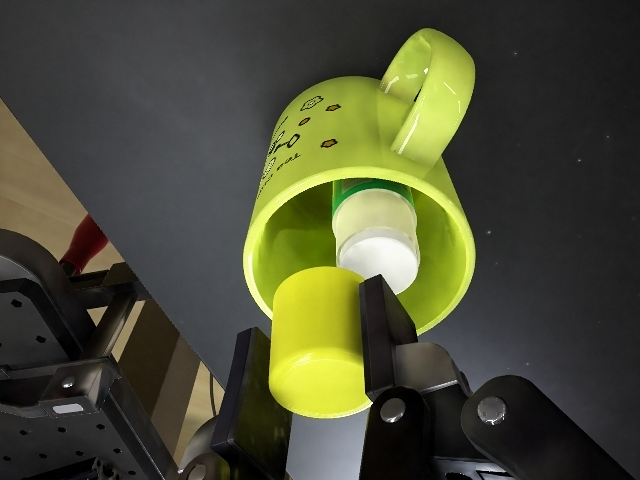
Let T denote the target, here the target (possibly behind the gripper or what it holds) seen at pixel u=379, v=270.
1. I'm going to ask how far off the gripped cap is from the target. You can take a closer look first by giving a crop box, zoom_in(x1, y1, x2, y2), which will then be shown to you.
zoom_in(110, 160, 430, 480)
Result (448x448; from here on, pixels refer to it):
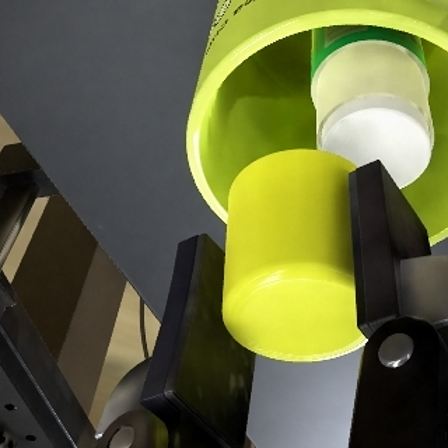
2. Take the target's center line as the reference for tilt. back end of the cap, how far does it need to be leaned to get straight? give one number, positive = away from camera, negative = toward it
-5°
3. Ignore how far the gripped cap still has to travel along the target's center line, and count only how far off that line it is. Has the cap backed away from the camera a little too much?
Yes
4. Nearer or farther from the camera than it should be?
farther
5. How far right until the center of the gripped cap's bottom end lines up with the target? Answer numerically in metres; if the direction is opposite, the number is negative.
0.017
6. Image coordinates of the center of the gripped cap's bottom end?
(301, 200)
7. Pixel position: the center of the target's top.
(376, 154)
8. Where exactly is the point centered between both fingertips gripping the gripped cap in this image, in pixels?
(303, 234)
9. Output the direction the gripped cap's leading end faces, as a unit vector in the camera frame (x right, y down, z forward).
[-0.02, -0.66, 0.75]
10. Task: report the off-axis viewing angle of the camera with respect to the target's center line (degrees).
40°
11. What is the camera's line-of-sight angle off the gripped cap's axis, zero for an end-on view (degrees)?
48°
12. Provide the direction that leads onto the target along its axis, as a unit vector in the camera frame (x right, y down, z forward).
[0.03, -0.59, 0.81]
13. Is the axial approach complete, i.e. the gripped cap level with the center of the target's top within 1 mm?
No
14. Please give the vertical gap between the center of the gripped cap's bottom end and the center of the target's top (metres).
0.013 m
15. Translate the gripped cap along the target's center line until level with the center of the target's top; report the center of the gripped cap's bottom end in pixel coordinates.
(302, 162)
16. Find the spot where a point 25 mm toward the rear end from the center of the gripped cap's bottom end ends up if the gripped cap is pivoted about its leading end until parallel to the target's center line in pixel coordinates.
(298, 293)
